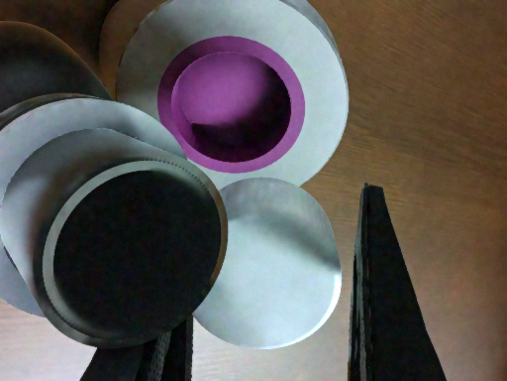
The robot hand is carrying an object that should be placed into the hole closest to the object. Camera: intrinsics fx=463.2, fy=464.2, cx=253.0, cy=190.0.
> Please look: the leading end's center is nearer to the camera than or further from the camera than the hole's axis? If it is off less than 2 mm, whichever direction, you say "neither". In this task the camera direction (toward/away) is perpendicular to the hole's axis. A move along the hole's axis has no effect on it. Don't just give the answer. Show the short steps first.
Leading end at (262, 243), hole at (230, 110)
Gap along the axis ≈ 35.1 mm
Pushed straight in, it lands at (266, 158)
Its miss has a component of 42.8 px further from the camera
Scale that way ≈ 3.34 px/mm
Offset = 42.8 / 3.34 = 12.8 mm
So: Further
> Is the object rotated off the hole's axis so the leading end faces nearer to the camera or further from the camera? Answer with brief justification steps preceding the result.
Leading end at (262, 243)
10 mm back along its center line: (260, 267)
If it were straight, that would be at (260, 277)
The difference has a component of 9.1 px nearer to the camera
At about 3.75 px/mm, that's 9.1 / 3.75 = 2.4 mm
Its tail end leans asin(2.4 / 10) = 14° that way, so its leading end points further from the camera
So: Further
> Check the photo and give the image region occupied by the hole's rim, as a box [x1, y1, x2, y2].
[171, 51, 290, 162]
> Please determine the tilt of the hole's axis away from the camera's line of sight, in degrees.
26°
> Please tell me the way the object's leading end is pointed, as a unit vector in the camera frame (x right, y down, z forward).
[0.04, -0.35, 0.93]
